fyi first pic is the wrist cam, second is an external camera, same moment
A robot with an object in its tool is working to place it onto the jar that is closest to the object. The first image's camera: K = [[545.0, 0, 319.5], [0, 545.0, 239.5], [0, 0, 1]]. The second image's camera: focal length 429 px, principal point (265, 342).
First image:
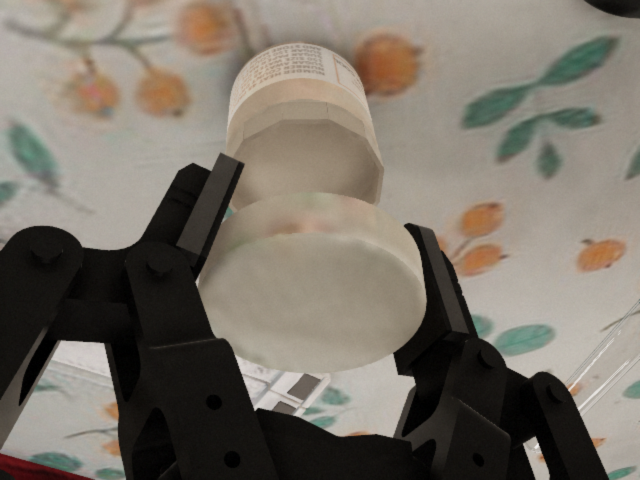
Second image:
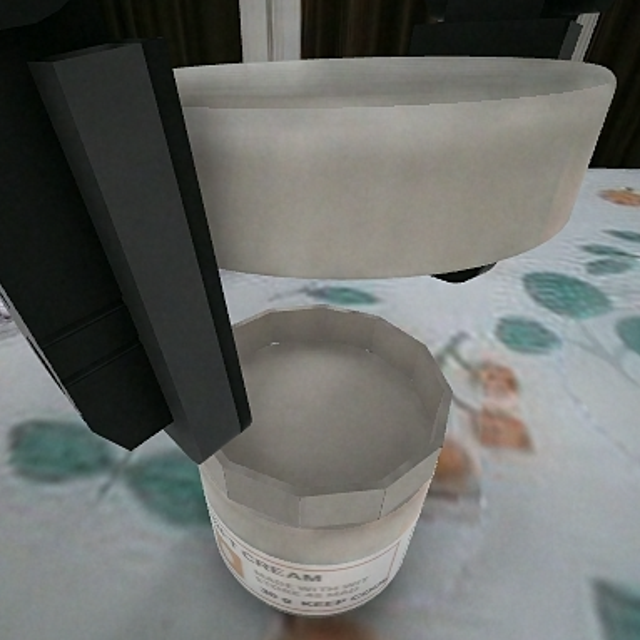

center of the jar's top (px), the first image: (304, 187)
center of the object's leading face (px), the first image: (312, 274)
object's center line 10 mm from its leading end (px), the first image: (311, 305)
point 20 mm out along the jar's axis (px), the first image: (308, 232)
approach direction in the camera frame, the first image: [-0.07, -0.69, 0.72]
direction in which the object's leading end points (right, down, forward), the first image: [0.00, -0.71, 0.70]
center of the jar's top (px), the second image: (314, 378)
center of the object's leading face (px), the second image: (327, 185)
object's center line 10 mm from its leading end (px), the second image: (331, 98)
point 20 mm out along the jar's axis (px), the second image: (318, 287)
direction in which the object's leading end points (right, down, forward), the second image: [0.03, 0.81, 0.58]
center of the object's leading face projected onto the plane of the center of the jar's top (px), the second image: (317, 379)
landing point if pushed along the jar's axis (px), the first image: (305, 185)

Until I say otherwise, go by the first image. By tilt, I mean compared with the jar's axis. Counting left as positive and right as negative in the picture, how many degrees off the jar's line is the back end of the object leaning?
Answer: 4°

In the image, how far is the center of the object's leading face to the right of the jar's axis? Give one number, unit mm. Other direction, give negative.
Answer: 0

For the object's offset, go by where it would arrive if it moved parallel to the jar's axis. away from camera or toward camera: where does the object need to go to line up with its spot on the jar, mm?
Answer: away from camera, 1 mm

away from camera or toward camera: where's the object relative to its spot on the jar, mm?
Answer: toward camera, 1 mm

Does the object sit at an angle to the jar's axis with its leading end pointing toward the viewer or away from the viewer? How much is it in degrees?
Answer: 1° toward

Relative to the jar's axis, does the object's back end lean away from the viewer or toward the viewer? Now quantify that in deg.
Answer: 1° away

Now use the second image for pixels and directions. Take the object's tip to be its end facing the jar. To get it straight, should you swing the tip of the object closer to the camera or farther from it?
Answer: farther

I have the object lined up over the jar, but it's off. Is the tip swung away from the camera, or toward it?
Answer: Toward the camera.

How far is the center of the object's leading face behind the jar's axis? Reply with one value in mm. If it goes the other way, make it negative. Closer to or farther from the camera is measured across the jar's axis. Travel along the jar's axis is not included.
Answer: 0
